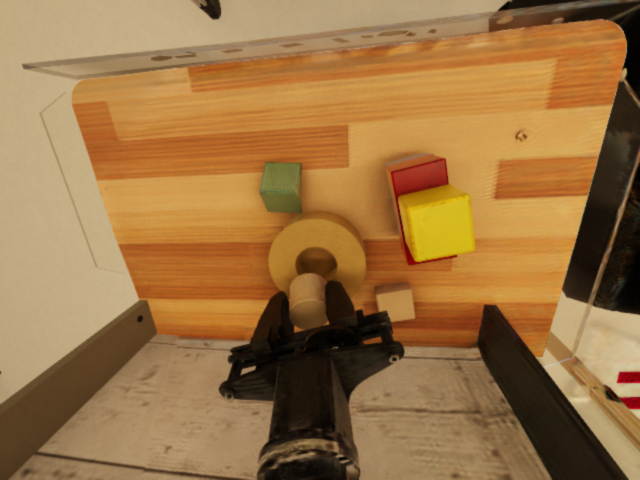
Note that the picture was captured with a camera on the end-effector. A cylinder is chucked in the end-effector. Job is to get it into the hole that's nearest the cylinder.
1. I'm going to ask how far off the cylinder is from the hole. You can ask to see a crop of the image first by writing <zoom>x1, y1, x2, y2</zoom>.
<zoom>240, 230, 350, 340</zoom>
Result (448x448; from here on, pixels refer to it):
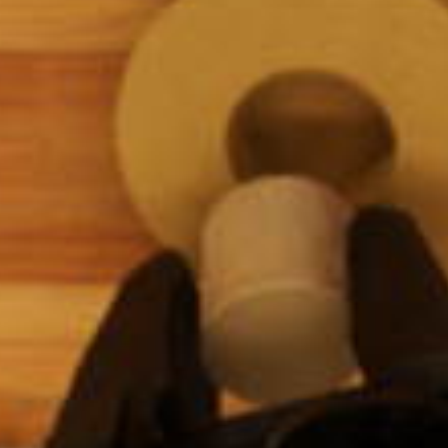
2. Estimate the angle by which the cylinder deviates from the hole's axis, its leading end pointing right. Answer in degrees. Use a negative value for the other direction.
-13
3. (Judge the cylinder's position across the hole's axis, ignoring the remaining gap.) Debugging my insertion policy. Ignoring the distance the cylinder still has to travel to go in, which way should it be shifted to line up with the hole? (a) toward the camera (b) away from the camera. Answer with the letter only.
a
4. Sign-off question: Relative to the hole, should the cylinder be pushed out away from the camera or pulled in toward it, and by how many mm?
In toward the camera, 15 mm
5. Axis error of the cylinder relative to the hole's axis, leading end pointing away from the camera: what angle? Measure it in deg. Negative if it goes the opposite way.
-8
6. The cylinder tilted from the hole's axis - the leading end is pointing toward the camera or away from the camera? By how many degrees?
toward, 8°
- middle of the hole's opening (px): (310, 148)
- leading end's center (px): (281, 234)
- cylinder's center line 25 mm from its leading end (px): (284, 331)
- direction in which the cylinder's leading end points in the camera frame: [-0.06, -0.52, 0.85]
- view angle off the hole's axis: 27°
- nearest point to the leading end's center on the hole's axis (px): (304, 168)
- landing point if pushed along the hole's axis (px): (287, 212)
